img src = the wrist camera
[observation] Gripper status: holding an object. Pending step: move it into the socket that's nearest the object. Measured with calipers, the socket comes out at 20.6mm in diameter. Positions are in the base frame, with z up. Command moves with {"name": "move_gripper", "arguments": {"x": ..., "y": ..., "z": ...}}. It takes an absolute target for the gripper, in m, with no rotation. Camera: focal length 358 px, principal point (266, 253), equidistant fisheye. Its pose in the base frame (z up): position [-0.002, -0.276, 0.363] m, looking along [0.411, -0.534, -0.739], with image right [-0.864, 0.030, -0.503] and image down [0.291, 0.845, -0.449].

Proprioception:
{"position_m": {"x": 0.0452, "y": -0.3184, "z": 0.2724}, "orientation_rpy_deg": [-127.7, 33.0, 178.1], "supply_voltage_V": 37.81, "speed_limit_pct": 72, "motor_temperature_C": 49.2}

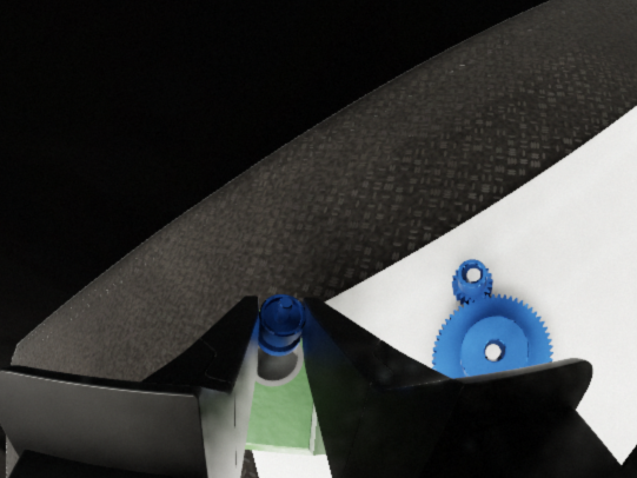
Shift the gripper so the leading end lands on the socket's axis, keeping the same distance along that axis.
{"name": "move_gripper", "arguments": {"x": 0.0535, "y": -0.3270, "z": 0.2743}}
